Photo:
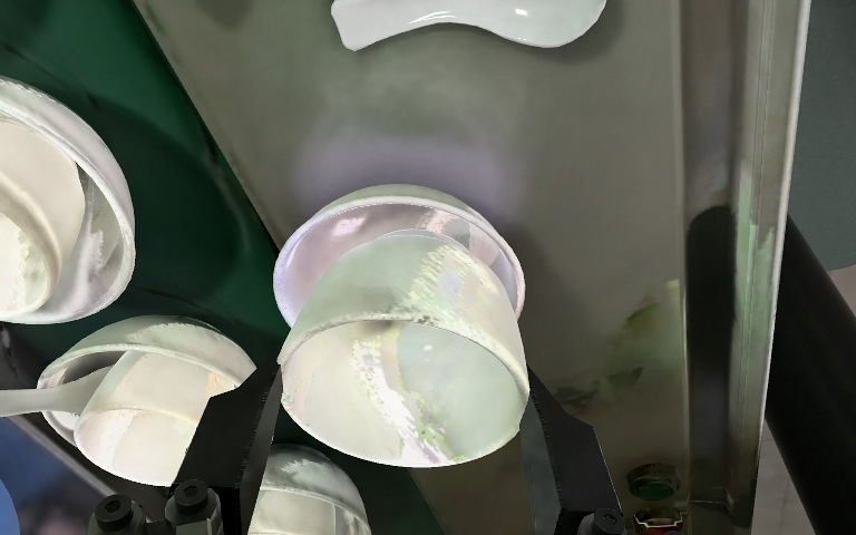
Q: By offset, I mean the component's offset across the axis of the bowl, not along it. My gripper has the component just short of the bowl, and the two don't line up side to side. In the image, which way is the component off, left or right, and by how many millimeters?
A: Right, 6.3 mm
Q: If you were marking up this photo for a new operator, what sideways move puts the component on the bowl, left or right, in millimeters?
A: Left, 6.3 mm
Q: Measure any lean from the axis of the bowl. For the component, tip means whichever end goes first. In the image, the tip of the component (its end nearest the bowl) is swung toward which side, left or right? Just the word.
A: right
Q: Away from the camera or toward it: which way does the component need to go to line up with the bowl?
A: away
